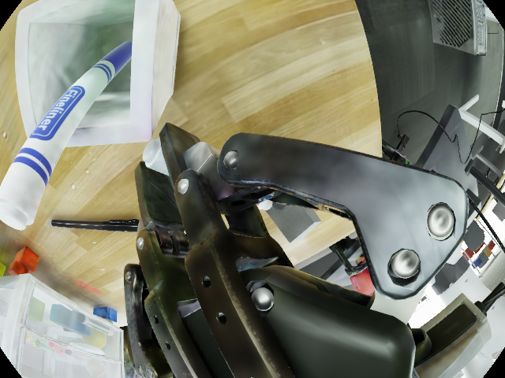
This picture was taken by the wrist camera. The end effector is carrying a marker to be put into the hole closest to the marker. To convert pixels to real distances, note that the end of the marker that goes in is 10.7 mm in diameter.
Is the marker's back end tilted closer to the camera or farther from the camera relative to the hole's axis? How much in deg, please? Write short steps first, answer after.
Leading end at (271, 205)
50 mm back along its center line: (232, 188)
If it were straight, that would be at (235, 201)
The difference has a component of 5.9 px farther from the camera
At about 1.25 px/mm, that's 5.9 / 1.25 = 4.7 mm
Its back end leans asin(4.7 / 50) = 5° that way, so its leading end points closer to the camera
Answer: Farther, 5°
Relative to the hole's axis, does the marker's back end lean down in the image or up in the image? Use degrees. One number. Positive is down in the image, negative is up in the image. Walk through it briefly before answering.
Leading end at (271, 205)
50 mm back along its center line: (232, 188)
If it were straight, that would be at (235, 201)
The difference has a component of 12.7 px up in the image
At about 1.57 px/mm, that's 12.7 / 1.57 = 8.1 mm
Its back end leans asin(8.1 / 50) = 9° that way, so its leading end points down in the image
Answer: -9
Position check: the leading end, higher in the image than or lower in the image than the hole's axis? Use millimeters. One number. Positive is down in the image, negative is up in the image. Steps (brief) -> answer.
Leading end at (271, 205), hole at (279, 202)
Gap along the axis ≈ 14.1 mm
Pushed straight in, it lands at (278, 206)
Its miss has a component of 4.0 px down in the image
Scale that way ≈ 1.11 px/mm
Offset = 4.0 / 1.11 = 3.6 mm
Answer: 3.6
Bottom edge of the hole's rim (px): (278, 210)
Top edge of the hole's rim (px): (280, 195)
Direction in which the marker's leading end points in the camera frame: [0.57, 0.29, 0.77]
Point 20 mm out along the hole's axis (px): (269, 201)
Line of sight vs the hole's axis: 24°
